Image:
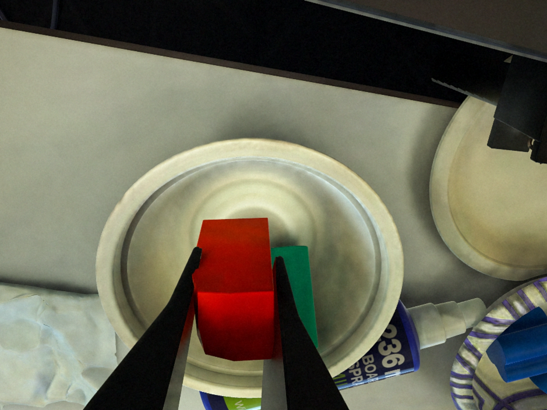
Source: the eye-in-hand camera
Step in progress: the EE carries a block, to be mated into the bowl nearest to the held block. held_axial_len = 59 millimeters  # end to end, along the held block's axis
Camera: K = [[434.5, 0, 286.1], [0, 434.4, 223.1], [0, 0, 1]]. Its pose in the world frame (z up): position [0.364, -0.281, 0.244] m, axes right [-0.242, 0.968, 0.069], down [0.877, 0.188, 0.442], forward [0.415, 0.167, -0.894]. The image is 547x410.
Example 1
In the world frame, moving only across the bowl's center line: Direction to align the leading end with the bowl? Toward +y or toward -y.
+y

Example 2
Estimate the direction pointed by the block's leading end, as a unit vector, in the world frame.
[0.02, 0.00, -1.00]

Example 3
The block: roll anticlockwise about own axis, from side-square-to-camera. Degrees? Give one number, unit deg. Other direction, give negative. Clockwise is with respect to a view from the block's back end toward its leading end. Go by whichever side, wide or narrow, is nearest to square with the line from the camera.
+6

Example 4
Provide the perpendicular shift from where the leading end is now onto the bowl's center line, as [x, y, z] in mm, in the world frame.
[27.1, 13.4, 0.0]

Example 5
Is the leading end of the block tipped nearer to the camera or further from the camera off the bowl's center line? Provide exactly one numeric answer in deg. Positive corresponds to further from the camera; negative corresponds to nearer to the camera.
+1

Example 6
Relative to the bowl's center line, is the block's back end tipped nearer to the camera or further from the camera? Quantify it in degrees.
nearer, 1°

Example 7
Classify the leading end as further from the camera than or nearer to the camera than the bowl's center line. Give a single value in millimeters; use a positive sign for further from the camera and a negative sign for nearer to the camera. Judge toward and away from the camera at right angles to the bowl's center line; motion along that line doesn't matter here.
-29.0

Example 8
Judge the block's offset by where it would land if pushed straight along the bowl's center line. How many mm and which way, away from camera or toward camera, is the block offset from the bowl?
29.0 mm toward the camera.

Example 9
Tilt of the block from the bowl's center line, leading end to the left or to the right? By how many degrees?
0°

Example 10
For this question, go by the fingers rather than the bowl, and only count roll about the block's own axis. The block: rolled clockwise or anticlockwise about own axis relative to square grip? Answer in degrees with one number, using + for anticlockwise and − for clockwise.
+10
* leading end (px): x=237, y=246
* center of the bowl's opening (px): x=253, y=288
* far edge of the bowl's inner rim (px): x=249, y=387
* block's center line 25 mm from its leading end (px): x=235, y=275
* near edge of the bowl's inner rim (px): x=258, y=157
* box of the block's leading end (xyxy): [202, 217, 269, 275]
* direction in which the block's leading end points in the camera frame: [-0.07, -0.43, 0.90]
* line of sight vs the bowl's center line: 35°
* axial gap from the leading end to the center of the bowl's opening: 8.9 mm
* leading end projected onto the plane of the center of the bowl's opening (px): x=237, y=237
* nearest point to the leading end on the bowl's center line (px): x=253, y=298
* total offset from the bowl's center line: 30.2 mm
